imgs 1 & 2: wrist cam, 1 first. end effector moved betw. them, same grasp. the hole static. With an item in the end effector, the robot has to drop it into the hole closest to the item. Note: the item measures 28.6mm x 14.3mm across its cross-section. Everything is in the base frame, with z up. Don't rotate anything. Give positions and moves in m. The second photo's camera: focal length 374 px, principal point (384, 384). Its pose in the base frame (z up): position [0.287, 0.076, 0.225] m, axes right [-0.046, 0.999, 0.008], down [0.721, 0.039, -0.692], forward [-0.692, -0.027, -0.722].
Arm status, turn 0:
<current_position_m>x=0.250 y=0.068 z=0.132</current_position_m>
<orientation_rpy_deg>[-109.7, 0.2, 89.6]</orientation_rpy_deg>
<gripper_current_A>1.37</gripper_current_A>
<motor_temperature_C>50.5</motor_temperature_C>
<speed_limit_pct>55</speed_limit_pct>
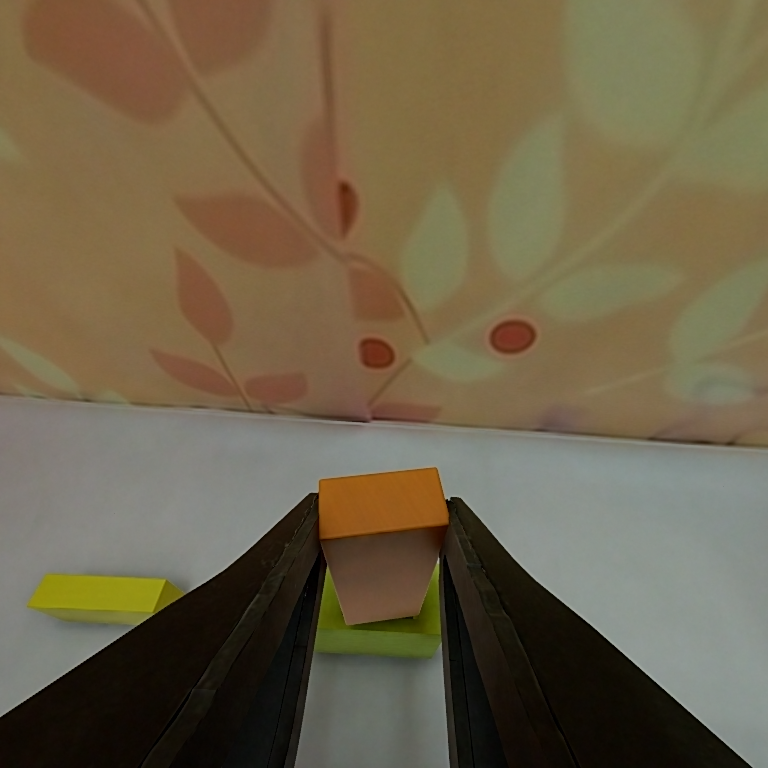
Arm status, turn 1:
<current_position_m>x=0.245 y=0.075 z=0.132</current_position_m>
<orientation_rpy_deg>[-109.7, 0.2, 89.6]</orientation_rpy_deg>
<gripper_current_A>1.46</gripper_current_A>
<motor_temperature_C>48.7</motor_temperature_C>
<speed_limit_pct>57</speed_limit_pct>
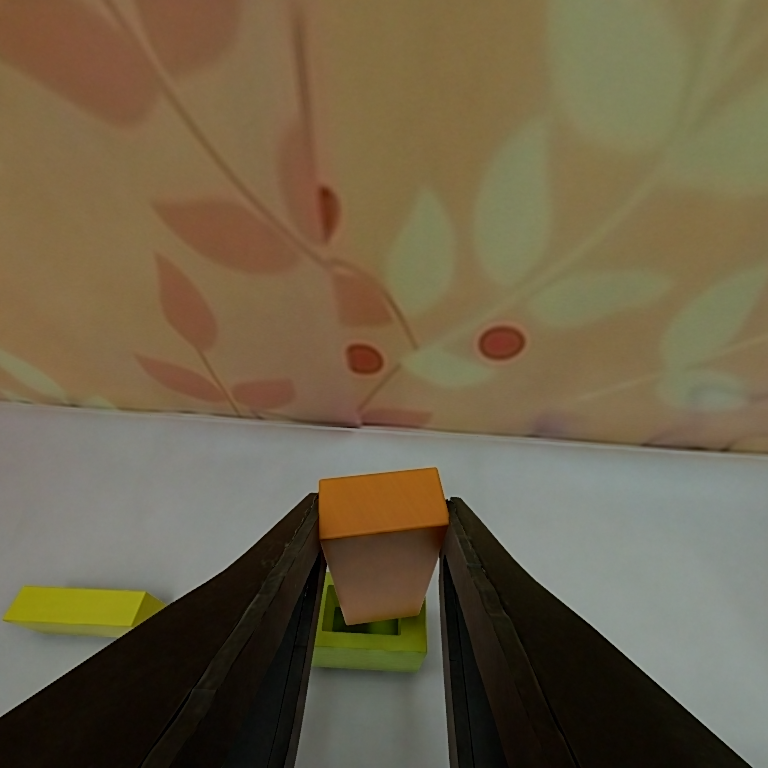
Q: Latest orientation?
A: [-109.7, 0.2, 89.6]
